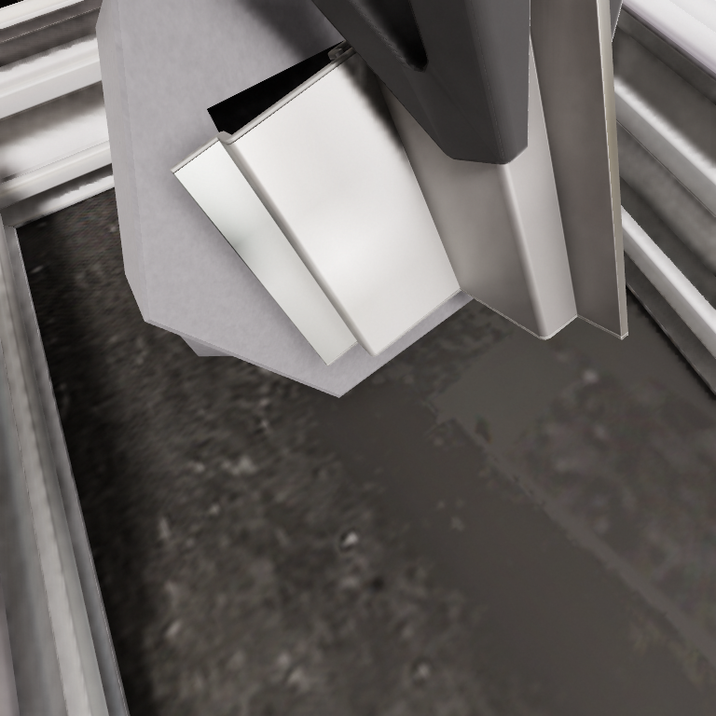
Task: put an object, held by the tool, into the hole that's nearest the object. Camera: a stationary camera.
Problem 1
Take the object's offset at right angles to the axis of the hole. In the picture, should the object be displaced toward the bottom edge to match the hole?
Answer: No
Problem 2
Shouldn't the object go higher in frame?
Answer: Yes
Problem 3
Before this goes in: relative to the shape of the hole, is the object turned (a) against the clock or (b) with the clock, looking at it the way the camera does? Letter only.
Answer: a
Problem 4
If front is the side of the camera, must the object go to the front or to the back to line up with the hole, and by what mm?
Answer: To the back, 7 mm.
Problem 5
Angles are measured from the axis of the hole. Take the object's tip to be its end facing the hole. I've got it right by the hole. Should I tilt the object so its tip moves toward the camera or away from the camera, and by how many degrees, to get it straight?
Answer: Tip toward the camera, 4°
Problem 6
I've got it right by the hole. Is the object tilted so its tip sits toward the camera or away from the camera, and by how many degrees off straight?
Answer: Tip away from the camera, 4°
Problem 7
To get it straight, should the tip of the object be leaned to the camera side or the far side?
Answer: Lean it 4° to the camera side.
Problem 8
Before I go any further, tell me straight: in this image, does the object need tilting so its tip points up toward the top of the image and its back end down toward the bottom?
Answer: No
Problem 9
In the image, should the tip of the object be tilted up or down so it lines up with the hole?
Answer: down
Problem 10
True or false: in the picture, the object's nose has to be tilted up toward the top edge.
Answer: False
